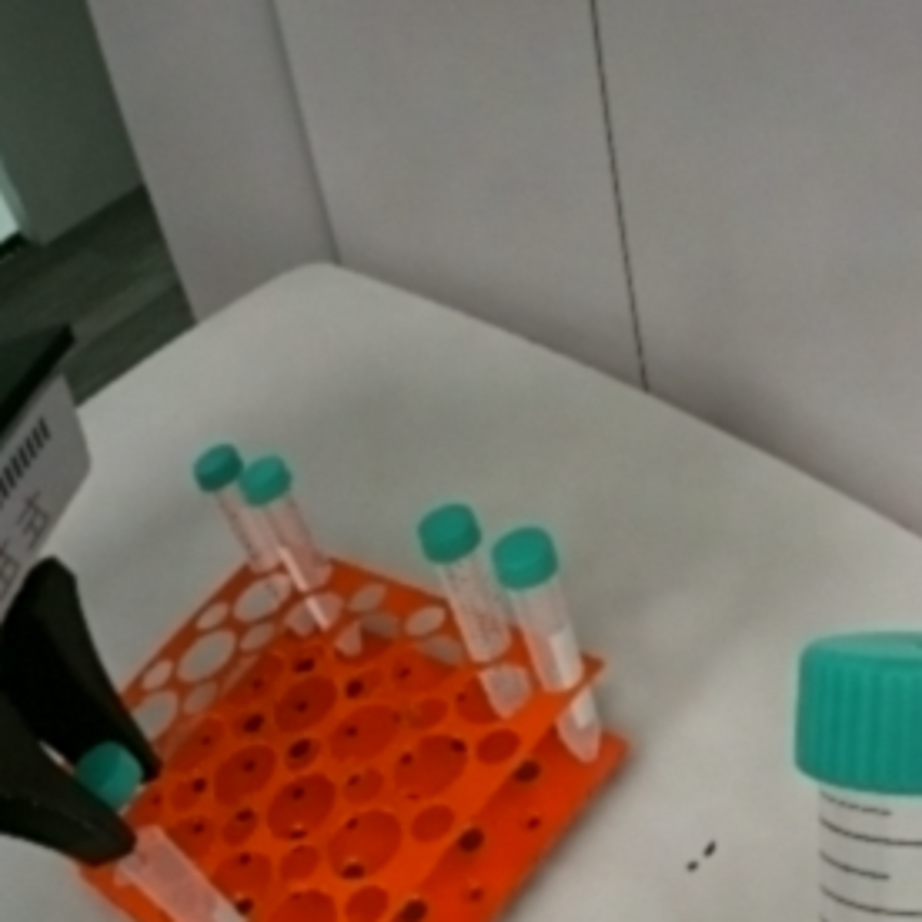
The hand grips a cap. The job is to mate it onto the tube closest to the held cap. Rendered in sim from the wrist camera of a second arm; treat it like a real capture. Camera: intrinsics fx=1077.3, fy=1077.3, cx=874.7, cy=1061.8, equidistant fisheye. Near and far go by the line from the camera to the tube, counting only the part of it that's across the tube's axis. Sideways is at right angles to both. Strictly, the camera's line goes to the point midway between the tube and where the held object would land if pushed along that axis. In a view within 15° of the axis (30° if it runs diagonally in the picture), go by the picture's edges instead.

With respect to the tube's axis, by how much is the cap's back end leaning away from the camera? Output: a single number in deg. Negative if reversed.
1
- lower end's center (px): (113, 790)
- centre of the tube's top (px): (140, 849)
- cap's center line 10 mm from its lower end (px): (95, 770)
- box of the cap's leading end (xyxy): [85, 760, 142, 821]
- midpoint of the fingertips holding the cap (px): (132, 814)
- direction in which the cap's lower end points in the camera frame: [0.02, 0.37, 0.93]
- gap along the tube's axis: 21.4 mm
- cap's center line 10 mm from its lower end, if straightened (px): (95, 770)
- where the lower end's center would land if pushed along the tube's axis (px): (150, 829)
